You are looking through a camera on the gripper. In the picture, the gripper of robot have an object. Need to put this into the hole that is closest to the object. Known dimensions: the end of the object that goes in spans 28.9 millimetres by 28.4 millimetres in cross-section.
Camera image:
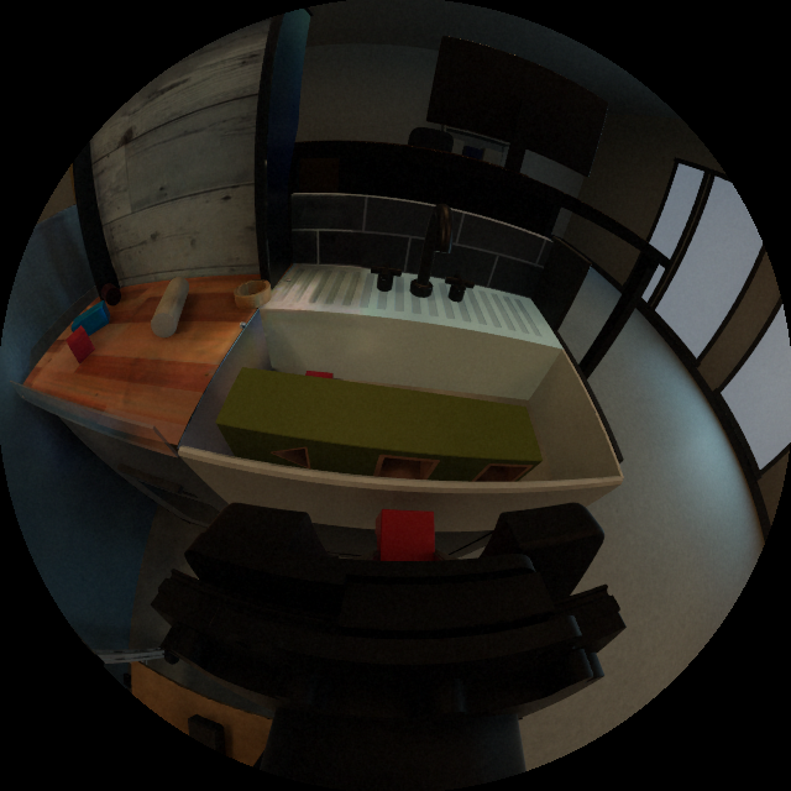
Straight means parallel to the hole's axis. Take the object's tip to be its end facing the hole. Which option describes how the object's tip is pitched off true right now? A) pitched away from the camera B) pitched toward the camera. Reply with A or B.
B
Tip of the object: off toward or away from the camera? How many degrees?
Toward, 5°
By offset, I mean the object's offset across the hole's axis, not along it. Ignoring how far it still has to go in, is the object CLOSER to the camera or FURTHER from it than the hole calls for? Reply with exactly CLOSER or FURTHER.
CLOSER
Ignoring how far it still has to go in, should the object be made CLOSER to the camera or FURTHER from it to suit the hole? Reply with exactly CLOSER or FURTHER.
FURTHER
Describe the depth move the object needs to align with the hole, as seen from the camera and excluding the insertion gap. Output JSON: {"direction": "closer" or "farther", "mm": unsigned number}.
{"direction": "farther", "mm": 6.8}
